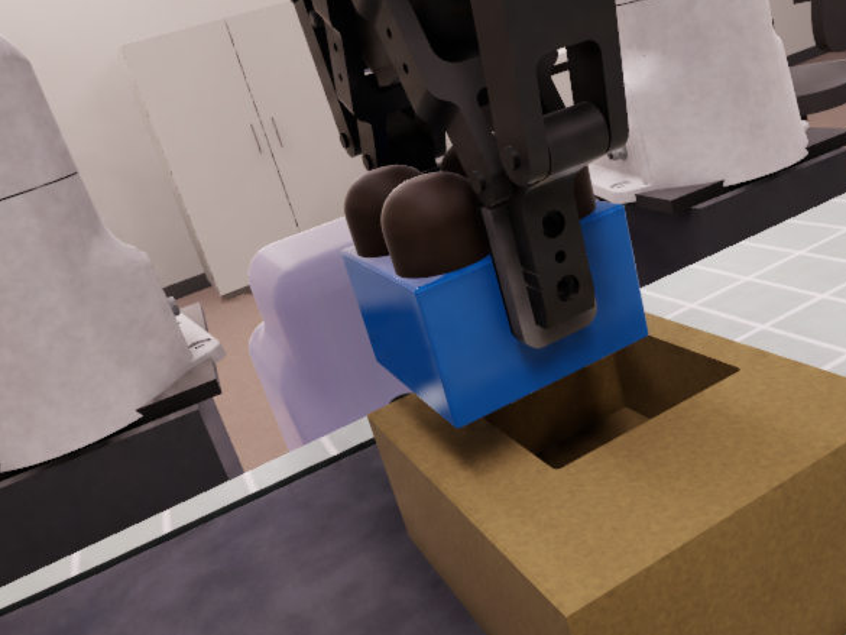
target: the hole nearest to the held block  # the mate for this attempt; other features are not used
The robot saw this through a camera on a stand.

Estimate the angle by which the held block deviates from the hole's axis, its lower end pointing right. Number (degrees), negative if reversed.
0

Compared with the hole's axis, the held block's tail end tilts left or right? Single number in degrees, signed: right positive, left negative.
0
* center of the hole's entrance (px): [585, 382]

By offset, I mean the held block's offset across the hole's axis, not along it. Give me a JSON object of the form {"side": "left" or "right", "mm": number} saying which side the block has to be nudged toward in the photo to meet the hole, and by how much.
{"side": "right", "mm": 21.3}

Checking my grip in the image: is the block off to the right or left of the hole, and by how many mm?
Left, 21.3 mm

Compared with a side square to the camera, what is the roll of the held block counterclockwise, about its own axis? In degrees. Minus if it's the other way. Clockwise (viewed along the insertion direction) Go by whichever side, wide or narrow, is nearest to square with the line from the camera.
23
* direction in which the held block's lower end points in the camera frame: [0.26, 0.91, 0.34]
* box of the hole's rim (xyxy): [450, 319, 742, 470]
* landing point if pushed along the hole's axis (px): [517, 401]

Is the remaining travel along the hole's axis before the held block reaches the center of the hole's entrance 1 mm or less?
no
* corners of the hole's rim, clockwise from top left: [450, 394], [606, 319], [742, 369], [556, 470]
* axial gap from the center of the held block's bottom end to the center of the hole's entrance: 18.1 mm
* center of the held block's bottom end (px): [503, 349]

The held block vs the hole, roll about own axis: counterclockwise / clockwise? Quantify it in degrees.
0°
